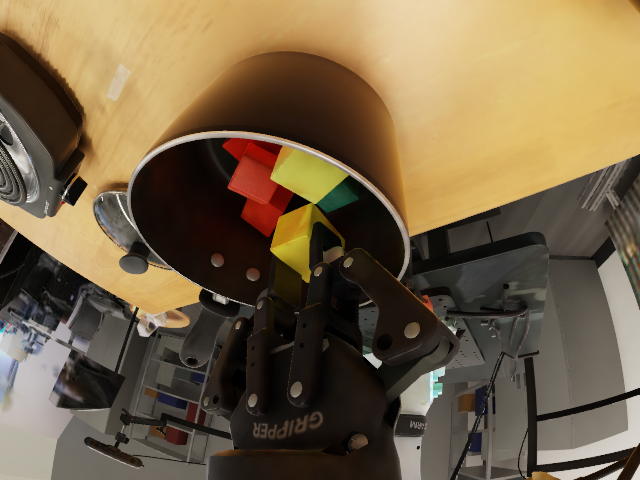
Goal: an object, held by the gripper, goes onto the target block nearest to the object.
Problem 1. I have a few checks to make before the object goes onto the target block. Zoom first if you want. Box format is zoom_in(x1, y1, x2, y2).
zoom_in(260, 130, 420, 290)
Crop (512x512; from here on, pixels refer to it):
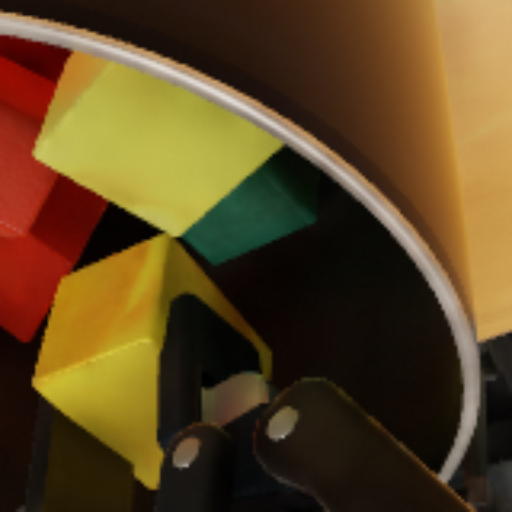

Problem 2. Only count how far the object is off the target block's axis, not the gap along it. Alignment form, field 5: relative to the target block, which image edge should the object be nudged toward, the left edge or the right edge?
Right edge

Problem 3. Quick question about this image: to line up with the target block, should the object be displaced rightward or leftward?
It should be displaced rightward.

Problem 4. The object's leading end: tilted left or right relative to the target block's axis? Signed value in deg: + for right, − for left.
-1

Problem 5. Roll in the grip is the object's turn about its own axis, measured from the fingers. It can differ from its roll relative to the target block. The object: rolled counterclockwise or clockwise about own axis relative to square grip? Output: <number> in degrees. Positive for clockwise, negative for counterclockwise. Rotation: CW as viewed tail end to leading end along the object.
7

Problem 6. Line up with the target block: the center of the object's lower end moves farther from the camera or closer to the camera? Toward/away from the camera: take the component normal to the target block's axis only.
Closer

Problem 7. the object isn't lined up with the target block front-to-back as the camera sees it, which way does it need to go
forward, toward the camera

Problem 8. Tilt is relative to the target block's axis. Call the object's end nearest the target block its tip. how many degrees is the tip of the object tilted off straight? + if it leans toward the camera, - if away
-6°

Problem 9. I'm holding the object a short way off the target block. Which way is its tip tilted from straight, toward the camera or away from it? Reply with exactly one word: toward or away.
away

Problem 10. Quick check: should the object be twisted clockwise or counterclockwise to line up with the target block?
counterclockwise

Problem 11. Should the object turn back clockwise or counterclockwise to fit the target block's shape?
counterclockwise

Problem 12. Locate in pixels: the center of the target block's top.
(223, 206)

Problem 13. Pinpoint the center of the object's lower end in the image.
(168, 315)

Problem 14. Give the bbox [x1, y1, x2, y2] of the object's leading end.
[57, 227, 274, 389]

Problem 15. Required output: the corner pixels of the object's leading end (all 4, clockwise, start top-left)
(57, 277), (168, 227), (274, 351), (168, 389)

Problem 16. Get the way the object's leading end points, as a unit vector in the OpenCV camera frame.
[0.10, -0.74, 0.66]

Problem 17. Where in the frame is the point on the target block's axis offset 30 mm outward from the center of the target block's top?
(208, 308)

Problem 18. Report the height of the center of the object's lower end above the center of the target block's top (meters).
0.0320 m

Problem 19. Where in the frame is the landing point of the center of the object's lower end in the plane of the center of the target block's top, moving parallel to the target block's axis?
(188, 207)

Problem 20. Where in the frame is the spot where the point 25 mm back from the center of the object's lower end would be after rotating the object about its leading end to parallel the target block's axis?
(150, 415)
